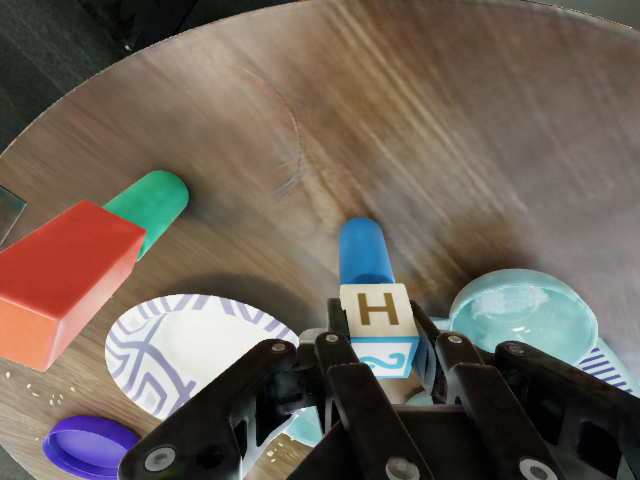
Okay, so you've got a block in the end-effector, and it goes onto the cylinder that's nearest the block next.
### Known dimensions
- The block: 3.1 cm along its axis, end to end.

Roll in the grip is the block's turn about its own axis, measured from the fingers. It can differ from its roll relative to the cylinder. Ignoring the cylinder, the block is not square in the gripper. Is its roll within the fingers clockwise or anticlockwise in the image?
Anticlockwise

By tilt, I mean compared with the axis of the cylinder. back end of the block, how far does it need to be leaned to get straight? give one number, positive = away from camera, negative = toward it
-8°

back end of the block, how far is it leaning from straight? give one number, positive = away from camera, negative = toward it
+8°
